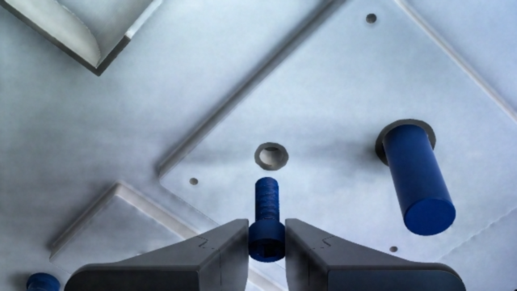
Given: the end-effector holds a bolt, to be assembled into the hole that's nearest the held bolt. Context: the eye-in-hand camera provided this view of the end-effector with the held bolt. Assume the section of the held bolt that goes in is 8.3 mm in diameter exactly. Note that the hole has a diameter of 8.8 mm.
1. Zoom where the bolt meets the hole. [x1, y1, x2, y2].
[190, 140, 330, 280]
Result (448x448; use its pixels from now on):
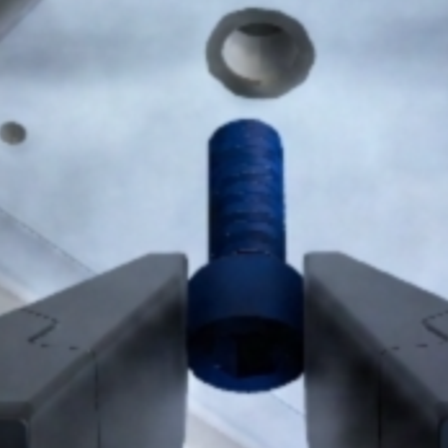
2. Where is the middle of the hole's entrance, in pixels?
(260, 54)
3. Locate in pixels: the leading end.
(245, 145)
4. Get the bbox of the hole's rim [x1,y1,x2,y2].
[222, 22, 297, 84]
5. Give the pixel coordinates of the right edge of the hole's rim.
(298, 54)
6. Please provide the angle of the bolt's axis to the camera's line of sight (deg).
47°
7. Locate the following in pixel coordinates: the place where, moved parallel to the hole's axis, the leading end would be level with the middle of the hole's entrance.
(245, 57)
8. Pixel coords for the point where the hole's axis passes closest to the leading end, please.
(260, 142)
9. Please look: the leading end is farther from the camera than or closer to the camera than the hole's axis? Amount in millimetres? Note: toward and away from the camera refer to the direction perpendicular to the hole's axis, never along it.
Farther, 0.4 mm
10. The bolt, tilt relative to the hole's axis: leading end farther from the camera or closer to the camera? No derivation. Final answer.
Closer
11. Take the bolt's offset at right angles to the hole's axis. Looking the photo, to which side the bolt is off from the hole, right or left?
Left
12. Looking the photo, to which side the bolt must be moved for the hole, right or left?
Right
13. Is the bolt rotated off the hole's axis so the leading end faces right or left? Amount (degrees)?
0°
